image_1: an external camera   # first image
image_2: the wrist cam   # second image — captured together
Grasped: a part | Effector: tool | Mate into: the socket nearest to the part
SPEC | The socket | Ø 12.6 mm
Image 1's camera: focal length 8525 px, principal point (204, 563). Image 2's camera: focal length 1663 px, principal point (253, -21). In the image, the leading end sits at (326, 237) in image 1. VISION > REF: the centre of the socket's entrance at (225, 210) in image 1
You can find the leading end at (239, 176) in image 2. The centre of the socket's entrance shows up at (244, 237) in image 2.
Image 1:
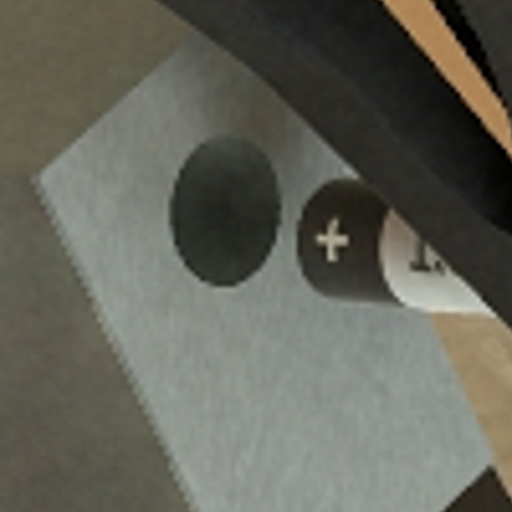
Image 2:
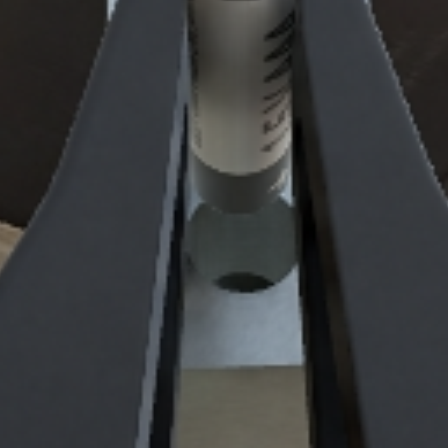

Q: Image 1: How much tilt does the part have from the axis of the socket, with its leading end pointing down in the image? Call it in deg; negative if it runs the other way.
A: 0
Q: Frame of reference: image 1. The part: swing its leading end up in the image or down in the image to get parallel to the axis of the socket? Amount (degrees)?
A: 0 degrees
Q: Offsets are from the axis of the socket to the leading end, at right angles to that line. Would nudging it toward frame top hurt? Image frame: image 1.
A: No
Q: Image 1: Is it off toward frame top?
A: No
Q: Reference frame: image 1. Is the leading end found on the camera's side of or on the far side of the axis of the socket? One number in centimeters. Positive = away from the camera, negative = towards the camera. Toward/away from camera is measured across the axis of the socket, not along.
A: 0.20
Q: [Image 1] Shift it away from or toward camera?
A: Toward
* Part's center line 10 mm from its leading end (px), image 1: (414, 244)
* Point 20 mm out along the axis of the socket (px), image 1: (397, 222)
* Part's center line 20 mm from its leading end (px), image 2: (239, 83)
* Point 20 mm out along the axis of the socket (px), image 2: (247, 156)
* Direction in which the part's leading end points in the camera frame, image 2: [-0.01, 0.54, 0.84]
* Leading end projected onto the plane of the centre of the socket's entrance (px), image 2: (238, 216)
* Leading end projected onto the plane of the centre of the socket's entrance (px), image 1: (242, 231)
